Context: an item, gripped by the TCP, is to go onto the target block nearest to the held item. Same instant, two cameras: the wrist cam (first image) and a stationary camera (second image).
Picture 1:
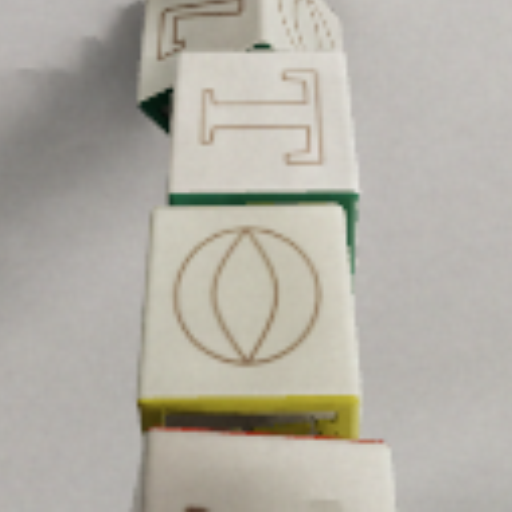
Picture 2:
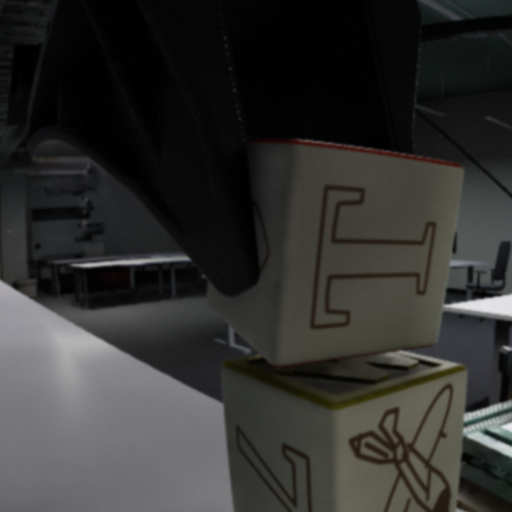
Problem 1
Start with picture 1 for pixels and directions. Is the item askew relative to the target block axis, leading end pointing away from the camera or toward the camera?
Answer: toward
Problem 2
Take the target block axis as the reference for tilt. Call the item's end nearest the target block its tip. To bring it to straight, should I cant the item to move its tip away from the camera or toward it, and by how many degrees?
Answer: Tip away from the camera, 9°
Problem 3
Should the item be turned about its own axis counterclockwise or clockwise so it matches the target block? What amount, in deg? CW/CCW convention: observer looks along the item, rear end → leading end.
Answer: 9° counterclockwise
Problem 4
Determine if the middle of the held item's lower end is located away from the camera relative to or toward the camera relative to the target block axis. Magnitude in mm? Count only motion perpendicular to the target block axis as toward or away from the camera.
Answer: 7.4 mm toward
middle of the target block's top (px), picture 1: [251, 458]
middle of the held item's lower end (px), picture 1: [253, 469]
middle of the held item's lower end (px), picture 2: [315, 326]
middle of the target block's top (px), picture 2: [342, 363]
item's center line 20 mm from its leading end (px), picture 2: [327, 210]
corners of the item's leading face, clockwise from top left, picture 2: [204, 307], [342, 297], [439, 347], [273, 372]
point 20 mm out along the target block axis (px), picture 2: [343, 239]
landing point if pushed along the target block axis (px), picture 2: [316, 354]
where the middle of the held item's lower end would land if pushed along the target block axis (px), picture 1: [252, 430]
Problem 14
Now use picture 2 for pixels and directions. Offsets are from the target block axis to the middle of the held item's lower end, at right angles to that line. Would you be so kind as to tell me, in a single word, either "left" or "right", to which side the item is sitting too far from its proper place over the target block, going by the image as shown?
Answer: left
